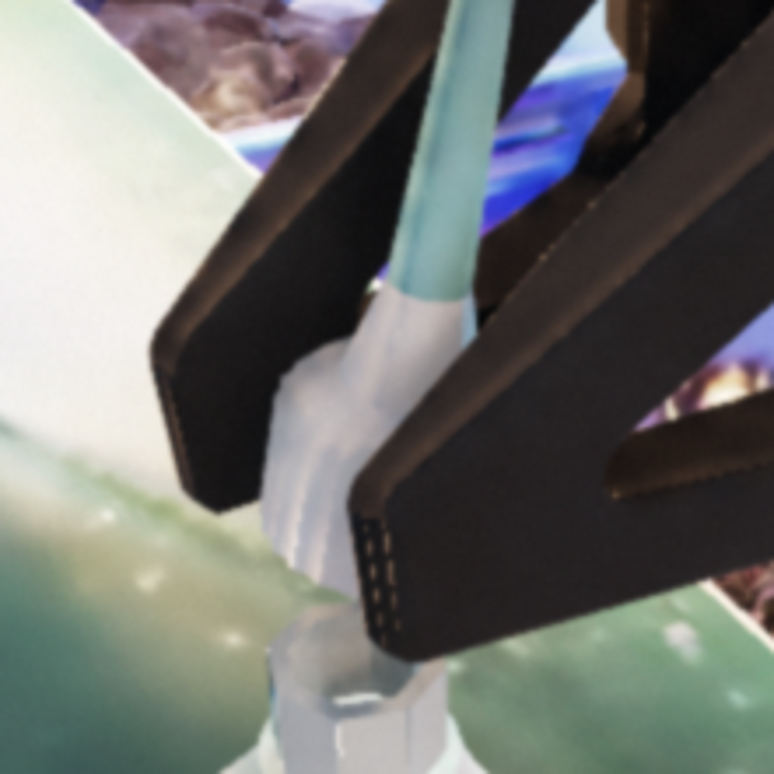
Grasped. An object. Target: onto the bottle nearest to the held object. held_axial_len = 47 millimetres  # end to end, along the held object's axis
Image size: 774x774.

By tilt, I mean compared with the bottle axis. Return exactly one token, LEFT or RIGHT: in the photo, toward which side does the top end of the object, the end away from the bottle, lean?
RIGHT

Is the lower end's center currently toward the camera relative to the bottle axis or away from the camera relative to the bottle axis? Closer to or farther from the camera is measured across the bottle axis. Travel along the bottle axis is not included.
Away

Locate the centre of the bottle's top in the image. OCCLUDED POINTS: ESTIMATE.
(356, 656)

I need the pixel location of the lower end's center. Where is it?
(382, 530)

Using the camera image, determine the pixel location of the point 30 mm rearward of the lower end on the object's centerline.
(463, 101)

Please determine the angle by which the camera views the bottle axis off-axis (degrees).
48.5 degrees

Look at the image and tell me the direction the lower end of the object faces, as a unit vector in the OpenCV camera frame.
[-0.13, 0.85, 0.51]

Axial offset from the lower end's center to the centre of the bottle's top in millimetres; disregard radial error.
9.6 mm

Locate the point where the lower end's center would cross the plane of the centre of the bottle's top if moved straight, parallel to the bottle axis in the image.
(385, 641)

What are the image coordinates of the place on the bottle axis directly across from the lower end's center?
(351, 544)
